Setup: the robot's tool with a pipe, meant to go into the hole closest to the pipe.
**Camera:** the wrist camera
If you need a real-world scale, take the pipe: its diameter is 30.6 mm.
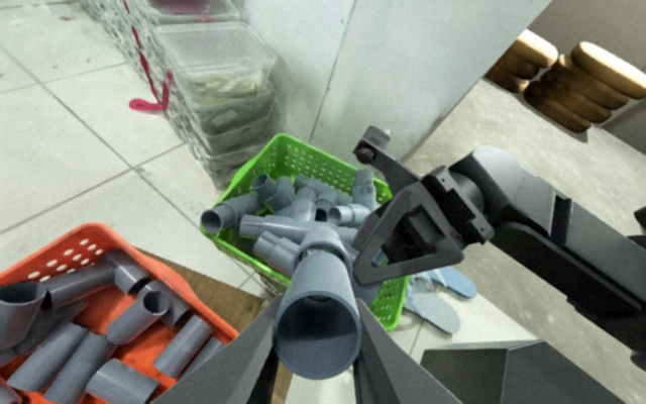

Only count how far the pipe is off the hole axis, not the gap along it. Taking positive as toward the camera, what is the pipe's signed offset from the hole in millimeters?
-2 mm

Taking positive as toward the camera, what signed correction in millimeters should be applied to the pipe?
+2 mm
